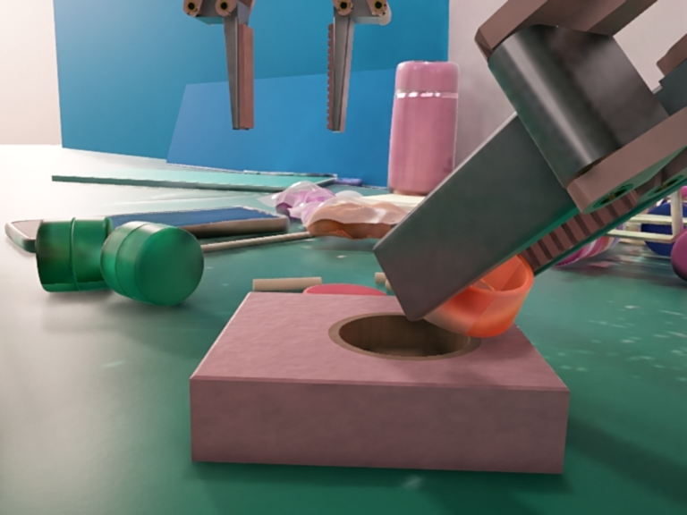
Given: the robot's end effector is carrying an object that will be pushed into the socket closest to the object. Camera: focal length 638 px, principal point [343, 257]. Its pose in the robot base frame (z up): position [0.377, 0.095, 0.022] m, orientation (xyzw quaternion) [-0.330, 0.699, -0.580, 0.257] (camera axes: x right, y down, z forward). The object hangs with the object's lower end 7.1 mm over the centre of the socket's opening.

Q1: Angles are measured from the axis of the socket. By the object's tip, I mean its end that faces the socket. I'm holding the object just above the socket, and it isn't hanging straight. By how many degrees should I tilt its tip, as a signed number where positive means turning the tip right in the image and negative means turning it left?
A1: 16°

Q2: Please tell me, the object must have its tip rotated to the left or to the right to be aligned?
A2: To the right.

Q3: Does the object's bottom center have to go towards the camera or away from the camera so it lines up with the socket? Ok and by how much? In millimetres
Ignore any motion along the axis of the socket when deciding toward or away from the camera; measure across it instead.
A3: towards, 8.1 mm

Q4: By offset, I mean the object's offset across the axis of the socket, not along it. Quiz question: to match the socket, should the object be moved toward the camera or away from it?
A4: Toward it

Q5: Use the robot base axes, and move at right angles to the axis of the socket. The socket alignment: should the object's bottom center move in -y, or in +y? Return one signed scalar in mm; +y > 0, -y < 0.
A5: +14.2

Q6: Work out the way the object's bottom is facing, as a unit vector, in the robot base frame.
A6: [0.36, -0.01, -0.93]

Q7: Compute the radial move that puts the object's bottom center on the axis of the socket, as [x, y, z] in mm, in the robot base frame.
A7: [3.9, 14.2, 0.0]

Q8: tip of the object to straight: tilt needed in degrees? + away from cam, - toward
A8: -15°

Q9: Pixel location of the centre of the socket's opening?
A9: [403, 333]

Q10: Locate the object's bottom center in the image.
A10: [452, 301]

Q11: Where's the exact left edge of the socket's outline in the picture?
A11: [337, 329]

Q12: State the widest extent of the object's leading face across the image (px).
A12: 124 px

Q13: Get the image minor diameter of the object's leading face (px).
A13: 57 px

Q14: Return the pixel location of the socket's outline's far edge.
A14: [406, 315]

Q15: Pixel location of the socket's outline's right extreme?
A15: [470, 338]

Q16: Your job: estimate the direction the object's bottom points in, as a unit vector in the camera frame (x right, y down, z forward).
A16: [-0.25, 0.85, 0.45]

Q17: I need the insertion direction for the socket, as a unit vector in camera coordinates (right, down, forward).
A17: [-0.02, 0.98, 0.19]
